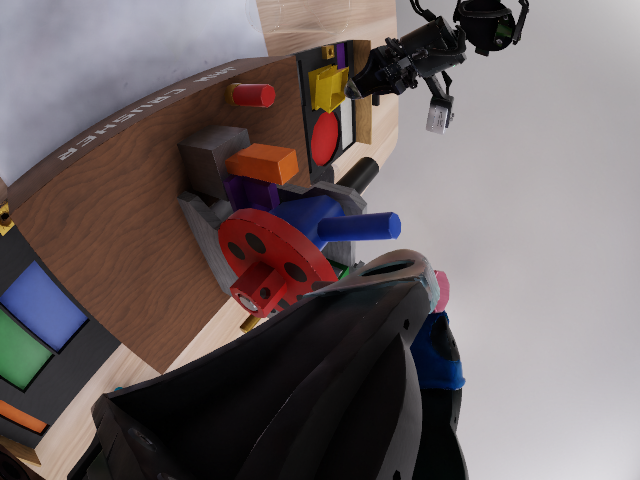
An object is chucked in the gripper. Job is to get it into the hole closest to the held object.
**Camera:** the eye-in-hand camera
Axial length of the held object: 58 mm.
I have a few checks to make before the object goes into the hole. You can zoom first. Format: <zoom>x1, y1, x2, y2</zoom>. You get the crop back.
<zoom>230, 240, 330, 340</zoom>
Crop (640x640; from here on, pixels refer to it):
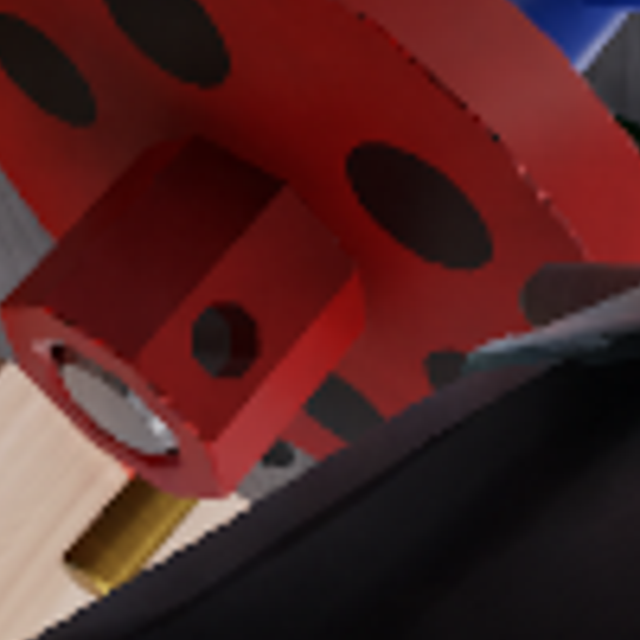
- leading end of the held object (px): (536, 298)
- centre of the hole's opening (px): (225, 340)
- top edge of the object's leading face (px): (535, 264)
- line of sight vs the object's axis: 38.3 deg
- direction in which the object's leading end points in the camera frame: [-0.63, 0.09, 0.77]
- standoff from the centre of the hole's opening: 29.3 mm
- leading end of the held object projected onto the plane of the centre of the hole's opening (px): (304, 318)
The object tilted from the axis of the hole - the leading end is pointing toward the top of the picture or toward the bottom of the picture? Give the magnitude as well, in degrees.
5.4 deg up
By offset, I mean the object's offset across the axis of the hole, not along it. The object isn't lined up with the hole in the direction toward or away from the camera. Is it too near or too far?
Too far
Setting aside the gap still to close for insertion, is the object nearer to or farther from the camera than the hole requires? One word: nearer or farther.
farther
